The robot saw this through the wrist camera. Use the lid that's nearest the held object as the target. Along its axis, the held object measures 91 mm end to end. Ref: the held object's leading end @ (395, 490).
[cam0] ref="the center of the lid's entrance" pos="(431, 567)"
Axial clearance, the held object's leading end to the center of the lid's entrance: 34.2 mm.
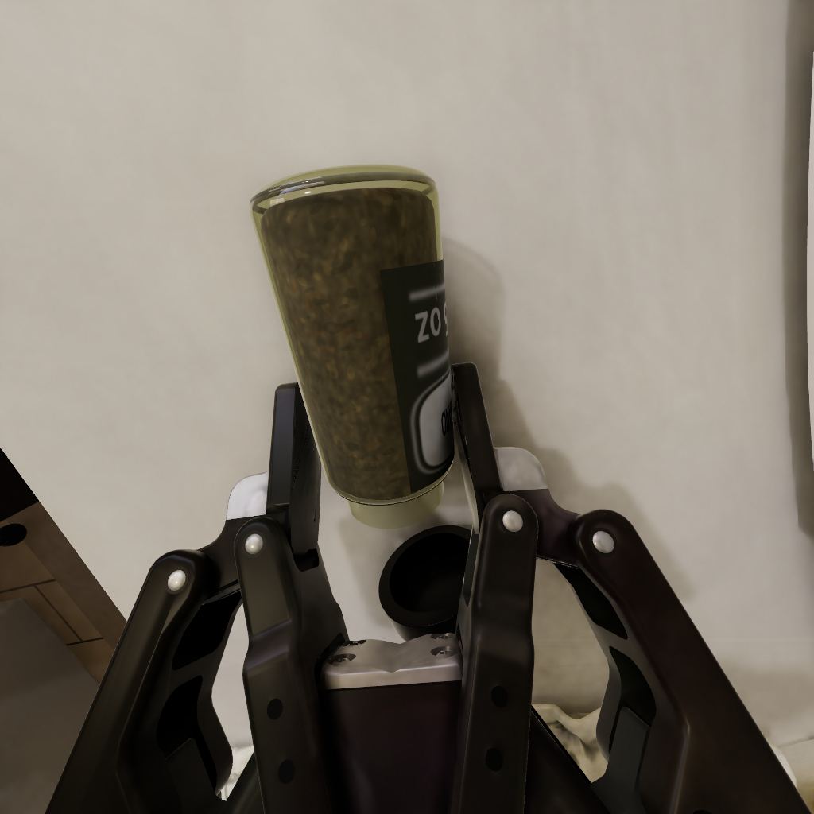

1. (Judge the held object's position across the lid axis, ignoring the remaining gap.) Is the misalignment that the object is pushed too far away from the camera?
Yes

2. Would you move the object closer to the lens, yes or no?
Yes
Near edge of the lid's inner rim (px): (449, 604)
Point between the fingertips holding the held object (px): (379, 380)
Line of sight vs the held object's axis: 49°
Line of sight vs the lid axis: 47°
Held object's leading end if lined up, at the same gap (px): (396, 495)
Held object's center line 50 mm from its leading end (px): (372, 357)
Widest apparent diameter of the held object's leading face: 97 px
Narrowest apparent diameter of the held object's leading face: 65 px

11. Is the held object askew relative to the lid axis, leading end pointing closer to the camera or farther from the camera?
Farther

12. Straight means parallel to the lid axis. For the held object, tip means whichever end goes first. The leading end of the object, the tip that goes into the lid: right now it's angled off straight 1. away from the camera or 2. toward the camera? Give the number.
1
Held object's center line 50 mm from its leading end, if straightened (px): (332, 363)
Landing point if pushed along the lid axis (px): (429, 561)
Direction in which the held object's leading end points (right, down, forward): [0.12, 0.89, 0.44]
